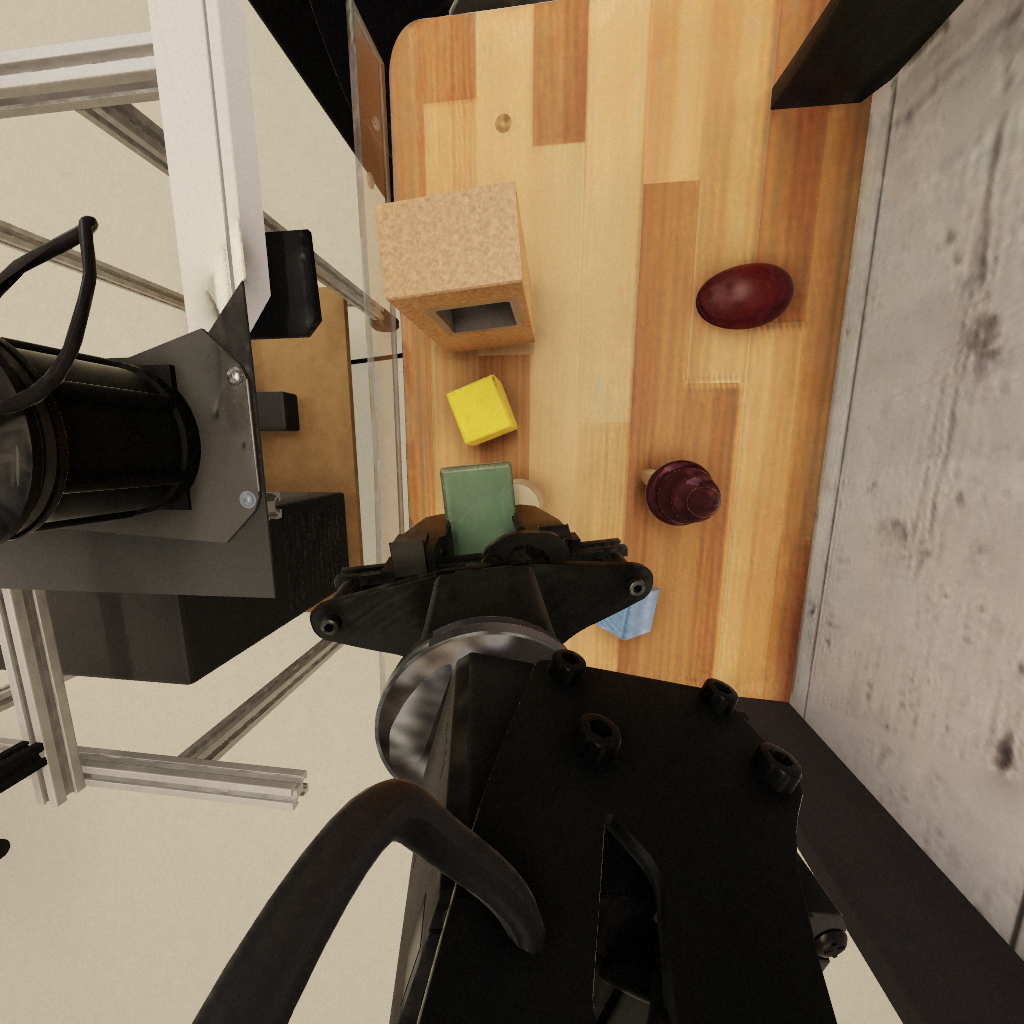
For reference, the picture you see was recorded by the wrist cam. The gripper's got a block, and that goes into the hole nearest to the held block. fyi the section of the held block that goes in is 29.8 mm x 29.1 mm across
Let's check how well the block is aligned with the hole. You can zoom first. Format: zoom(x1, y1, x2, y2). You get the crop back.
zoom(240, 180, 660, 600)
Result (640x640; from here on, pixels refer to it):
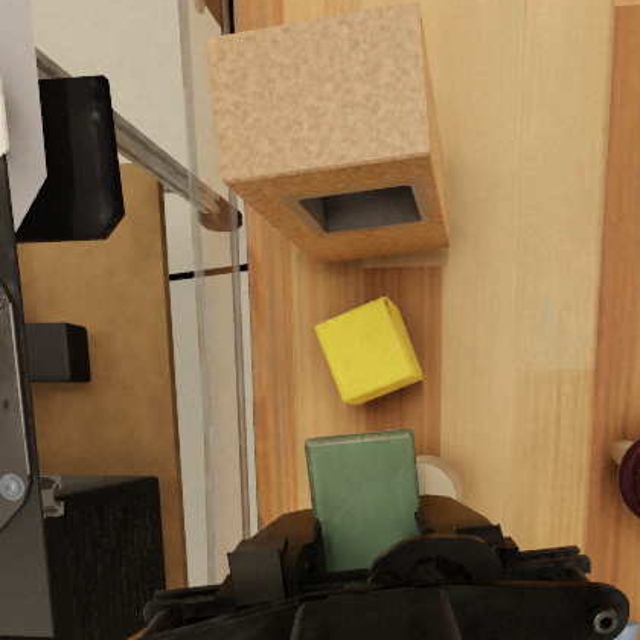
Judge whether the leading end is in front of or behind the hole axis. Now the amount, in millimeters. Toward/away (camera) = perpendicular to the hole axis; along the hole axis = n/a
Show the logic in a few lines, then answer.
Leading end at (361, 433), hole at (364, 211)
Gap along the axis ≈ 66.5 mm
Pushed straight in, it lands at (337, 190)
Its miss has a component of 22.0 px toward the viewer
Scale that way ≈ 1.27 px/mm
Offset = 22.0 / 1.27 = 17.3 mm
Answer: in front, 17.3 mm
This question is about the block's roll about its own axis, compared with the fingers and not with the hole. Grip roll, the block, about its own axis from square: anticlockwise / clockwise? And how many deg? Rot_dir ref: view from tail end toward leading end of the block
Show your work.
Across its leading end, its midline runs from (310, 437) to (411, 428)
Square in the fingers, that would run from (309, 437) to (411, 428)
So it's rolled about 2° anticlockwise
Answer: anticlockwise, 2 degrees
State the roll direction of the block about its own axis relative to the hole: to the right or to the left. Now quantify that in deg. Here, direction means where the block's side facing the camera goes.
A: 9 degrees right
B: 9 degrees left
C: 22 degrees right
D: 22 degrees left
A
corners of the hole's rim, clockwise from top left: (296, 200), (410, 184), (422, 221), (326, 233)
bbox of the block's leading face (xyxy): [302, 428, 413, 439]
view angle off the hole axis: 72 degrees
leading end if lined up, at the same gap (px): (384, 430)
